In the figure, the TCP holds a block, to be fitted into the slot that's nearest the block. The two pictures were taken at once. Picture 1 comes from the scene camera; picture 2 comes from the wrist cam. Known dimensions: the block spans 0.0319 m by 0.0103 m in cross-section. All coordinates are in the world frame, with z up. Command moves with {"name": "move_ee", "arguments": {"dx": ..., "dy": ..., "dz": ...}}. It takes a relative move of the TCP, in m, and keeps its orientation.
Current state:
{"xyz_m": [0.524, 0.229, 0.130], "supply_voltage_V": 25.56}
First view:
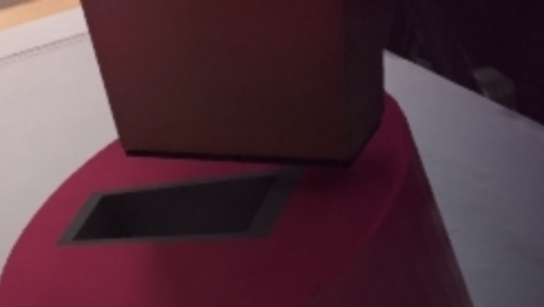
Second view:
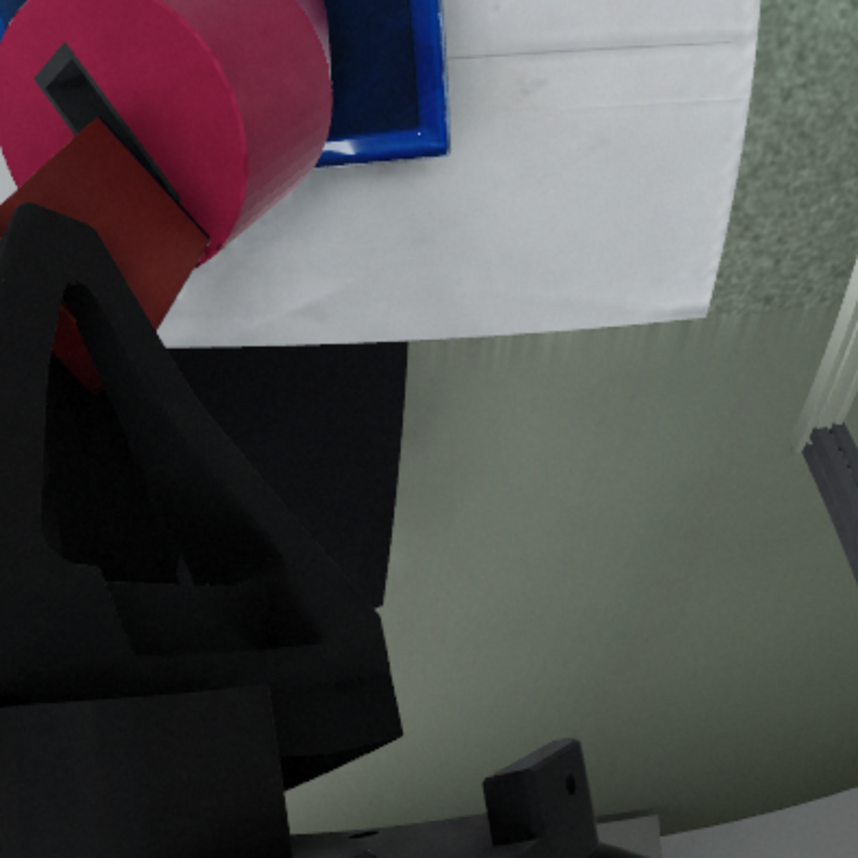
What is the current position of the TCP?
[0.524, 0.229, 0.130]
